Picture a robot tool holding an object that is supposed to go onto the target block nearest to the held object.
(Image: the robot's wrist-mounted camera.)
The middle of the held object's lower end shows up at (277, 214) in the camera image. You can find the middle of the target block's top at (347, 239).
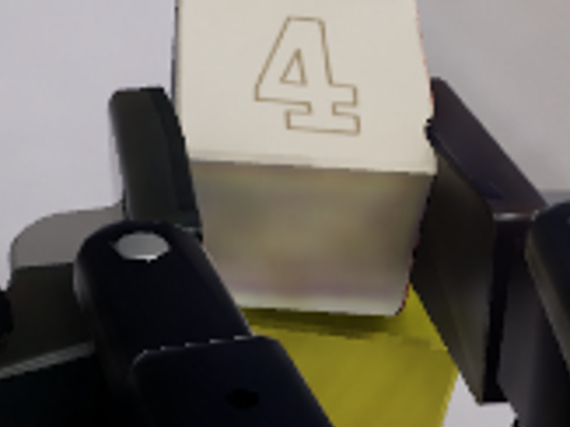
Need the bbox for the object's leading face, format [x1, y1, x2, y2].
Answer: [162, 121, 403, 320]
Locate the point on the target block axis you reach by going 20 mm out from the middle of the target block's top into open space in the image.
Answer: (370, 136)
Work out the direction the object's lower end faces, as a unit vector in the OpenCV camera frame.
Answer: [-0.01, 0.76, 0.65]
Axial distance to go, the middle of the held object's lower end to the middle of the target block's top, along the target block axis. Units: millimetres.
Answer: 7 mm
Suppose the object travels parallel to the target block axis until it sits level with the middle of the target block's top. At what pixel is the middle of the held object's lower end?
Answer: (272, 246)
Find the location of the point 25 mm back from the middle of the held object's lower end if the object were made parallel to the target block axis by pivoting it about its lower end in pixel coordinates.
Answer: (300, 76)
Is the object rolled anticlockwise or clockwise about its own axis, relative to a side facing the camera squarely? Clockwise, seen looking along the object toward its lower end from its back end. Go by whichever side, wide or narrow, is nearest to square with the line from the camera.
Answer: anticlockwise
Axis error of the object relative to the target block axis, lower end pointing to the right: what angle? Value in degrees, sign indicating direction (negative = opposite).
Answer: 0.1
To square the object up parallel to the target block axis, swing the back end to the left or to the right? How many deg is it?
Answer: right, 0.1°
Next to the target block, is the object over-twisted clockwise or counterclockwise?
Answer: counterclockwise
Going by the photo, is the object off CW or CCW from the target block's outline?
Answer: It's off 4.3° CCW.
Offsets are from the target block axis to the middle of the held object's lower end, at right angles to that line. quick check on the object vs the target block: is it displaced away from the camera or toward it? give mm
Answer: toward the camera, 4 mm
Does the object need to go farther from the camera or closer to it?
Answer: Farther from the camera, by 4 mm.
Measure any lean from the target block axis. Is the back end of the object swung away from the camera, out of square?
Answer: No
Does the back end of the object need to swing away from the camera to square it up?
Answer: Yes
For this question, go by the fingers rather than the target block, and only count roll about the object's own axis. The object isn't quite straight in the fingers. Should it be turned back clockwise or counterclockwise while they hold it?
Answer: It should be turned back counterclockwise, 7.0 degrees.
